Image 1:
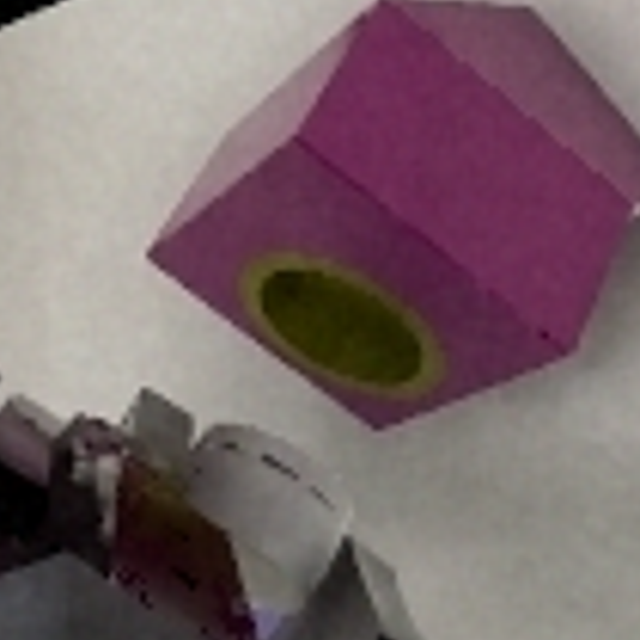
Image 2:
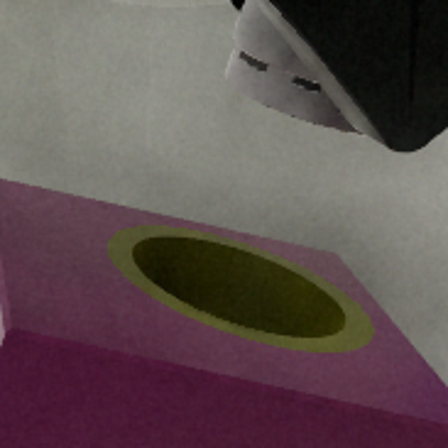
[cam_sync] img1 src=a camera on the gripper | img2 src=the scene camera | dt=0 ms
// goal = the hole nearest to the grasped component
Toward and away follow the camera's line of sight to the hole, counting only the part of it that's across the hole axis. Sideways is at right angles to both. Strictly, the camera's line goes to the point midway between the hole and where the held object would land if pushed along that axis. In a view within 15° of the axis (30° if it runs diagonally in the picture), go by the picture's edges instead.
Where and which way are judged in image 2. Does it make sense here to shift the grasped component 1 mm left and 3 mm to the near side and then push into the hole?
Yes. It's already straight, so go ahead.
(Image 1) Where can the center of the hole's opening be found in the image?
(339, 329)
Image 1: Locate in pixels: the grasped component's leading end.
(275, 474)
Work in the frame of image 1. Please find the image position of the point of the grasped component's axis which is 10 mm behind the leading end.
(237, 541)
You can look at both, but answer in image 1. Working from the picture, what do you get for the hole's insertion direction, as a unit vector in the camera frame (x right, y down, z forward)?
[0.46, -0.66, 0.59]
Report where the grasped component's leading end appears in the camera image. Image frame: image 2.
(325, 103)
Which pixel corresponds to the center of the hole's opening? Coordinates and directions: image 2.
(236, 283)
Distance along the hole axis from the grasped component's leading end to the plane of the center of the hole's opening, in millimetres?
20 mm
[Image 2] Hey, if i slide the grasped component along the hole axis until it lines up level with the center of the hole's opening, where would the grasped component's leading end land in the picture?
(250, 277)
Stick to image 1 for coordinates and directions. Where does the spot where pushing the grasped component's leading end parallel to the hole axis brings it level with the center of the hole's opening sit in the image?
(346, 345)
